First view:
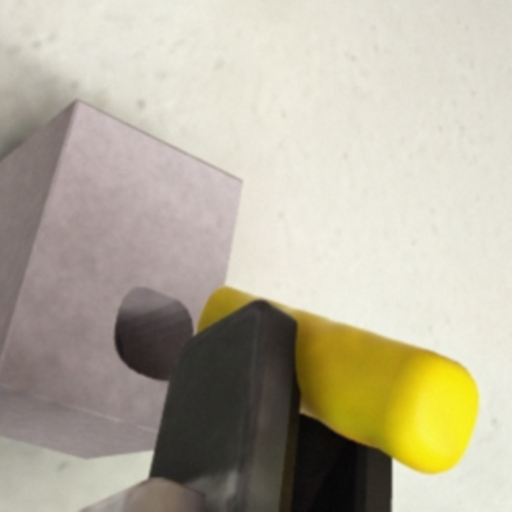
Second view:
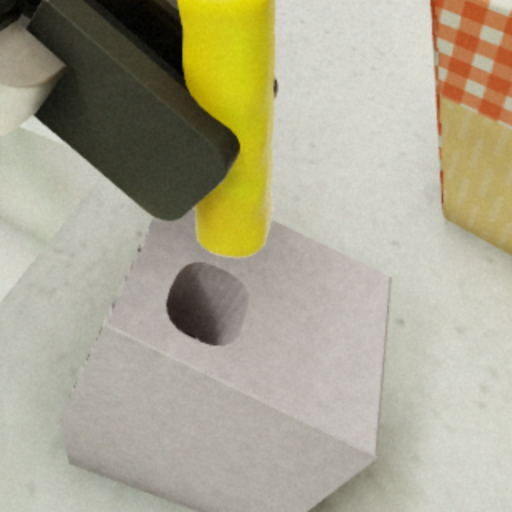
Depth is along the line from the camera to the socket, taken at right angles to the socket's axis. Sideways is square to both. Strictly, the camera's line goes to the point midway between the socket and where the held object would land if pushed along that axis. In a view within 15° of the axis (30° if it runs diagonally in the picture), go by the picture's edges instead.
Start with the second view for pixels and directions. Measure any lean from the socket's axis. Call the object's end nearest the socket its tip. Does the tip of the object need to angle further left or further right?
Further left
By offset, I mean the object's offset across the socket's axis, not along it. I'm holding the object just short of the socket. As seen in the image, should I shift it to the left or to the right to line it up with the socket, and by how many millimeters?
To the right, 3 mm
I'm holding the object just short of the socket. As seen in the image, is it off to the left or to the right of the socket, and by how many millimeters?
To the left, 3 mm
